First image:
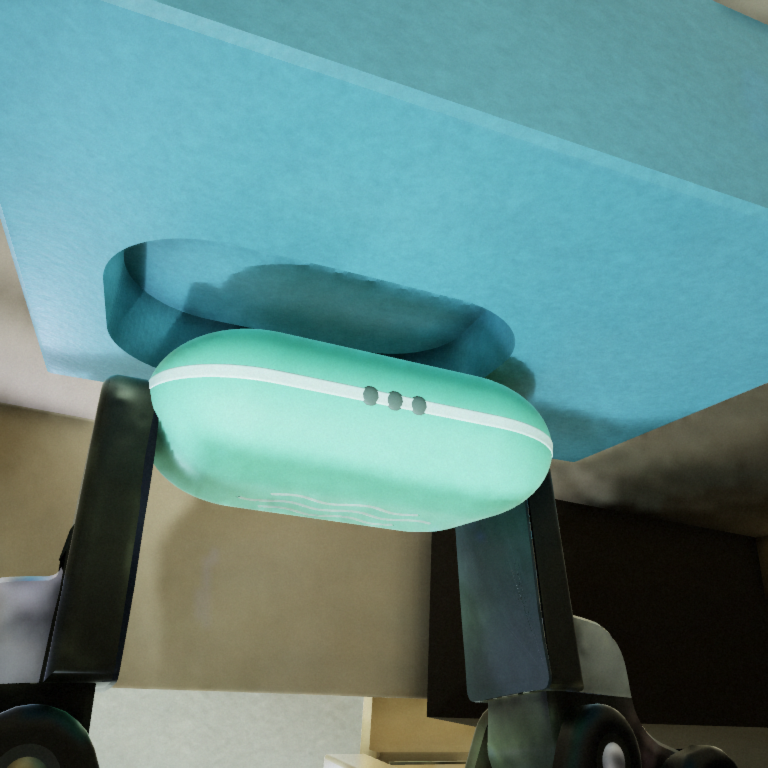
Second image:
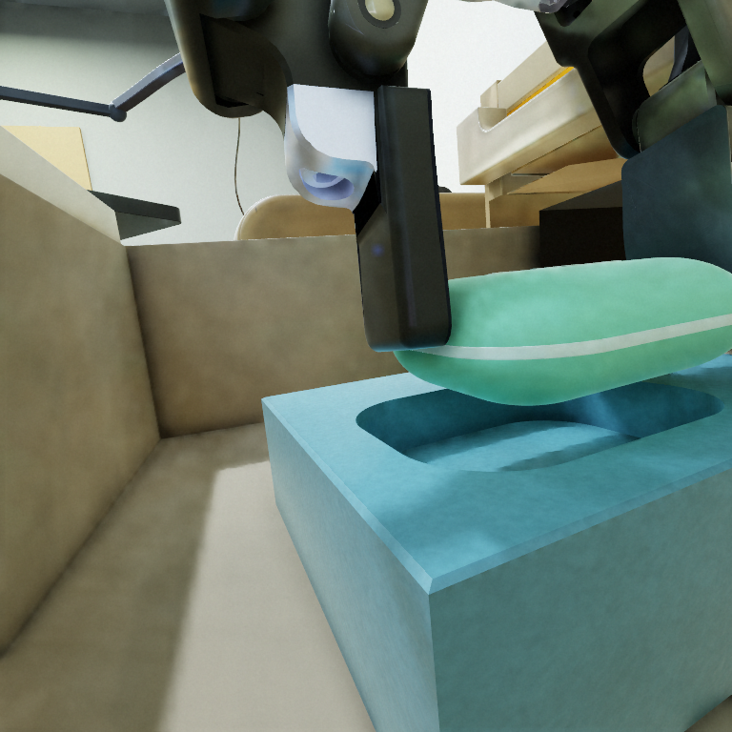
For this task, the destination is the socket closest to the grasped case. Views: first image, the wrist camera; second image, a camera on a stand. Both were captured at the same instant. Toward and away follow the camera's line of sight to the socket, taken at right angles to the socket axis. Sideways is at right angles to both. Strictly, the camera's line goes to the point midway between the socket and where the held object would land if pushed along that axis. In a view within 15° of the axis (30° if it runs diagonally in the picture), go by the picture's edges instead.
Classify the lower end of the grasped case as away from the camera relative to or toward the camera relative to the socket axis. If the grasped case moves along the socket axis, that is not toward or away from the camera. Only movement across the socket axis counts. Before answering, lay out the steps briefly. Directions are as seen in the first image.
The first image: leading end at [351, 381], socket at [308, 345]
The second image: leading end at [554, 377], socket at [522, 405]
Let g be the gap along the axis, d the offset away from the first image's camera, and s the offset to the right in the first image
s ≈ 7.4 mm
In the first image it looks 5.0 mm out along the axis: 0.9 g + 0.43 d - 0.02 s = 5.0
In the second image it looks 6.3 mm across the axis (right is positive): 0.84 d + 0.55 s = 6.3
Solving: g = 4.5 mm, d = 2.7 mm
Answer: Away
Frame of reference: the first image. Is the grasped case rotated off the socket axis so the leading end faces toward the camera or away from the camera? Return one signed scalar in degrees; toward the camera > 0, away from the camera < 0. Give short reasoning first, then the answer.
If it were straight, the grasped case would be seen about 67° from end-on
It's seen about 68° from end-on
Its back end leans 68 - 67 = 1° away from the camera, so its leading end points toward the camera
Answer: +1
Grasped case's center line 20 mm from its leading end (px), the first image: [338, 502]
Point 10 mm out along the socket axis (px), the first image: [302, 402]
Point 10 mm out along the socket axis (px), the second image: [520, 354]
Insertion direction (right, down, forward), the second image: [0.10, 0.98, 0.15]
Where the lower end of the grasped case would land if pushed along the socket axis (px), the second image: [555, 398]
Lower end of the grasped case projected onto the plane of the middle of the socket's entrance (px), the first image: [353, 356]
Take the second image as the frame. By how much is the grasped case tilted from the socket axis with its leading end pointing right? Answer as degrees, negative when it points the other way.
-1
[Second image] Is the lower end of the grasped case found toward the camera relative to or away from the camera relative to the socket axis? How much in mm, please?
Away, 5.0 mm
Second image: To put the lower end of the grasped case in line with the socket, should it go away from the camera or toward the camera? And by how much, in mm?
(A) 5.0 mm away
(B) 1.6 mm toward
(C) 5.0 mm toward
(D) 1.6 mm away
C
